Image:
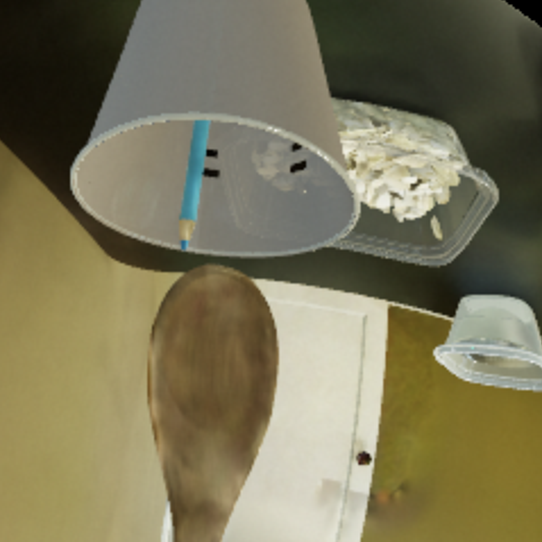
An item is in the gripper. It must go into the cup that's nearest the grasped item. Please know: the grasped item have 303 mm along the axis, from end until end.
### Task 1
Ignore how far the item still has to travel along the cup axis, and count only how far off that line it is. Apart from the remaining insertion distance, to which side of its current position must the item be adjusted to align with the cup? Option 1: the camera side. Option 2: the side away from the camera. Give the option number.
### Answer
1

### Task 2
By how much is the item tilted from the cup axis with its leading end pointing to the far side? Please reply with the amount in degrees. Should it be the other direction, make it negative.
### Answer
7.4

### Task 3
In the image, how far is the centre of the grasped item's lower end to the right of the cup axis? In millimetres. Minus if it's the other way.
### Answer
5

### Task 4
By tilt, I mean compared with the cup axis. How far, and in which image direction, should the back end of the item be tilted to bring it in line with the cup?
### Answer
2.2° to the left

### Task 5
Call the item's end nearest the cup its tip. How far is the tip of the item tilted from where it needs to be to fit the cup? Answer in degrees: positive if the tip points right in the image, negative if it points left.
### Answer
-2.2°

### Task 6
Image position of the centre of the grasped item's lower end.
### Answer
(222, 268)

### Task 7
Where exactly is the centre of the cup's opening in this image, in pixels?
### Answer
(214, 202)

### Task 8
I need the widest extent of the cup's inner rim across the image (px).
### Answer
280 px

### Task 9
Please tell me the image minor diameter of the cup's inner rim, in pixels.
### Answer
131 px

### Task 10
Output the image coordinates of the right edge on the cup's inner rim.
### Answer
(349, 226)

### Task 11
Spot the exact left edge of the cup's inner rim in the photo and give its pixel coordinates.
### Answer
(78, 197)

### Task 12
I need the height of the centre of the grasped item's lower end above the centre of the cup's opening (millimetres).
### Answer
21 mm

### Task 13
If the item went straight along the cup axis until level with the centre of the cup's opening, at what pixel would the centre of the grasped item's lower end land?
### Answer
(226, 220)

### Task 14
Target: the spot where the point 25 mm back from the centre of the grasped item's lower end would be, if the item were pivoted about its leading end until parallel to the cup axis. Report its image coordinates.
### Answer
(216, 332)

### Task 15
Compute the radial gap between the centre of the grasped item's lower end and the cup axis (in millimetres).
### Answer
14 mm
